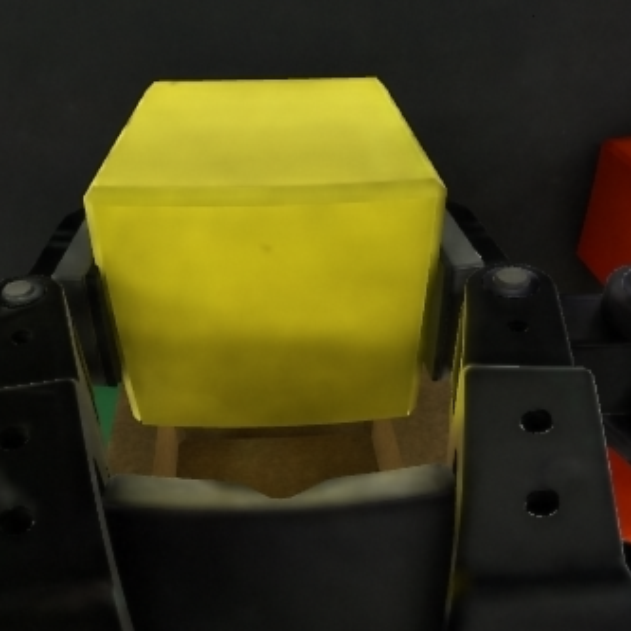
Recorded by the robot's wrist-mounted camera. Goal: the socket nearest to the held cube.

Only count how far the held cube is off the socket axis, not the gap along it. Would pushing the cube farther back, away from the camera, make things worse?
Yes
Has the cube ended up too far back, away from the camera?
Yes
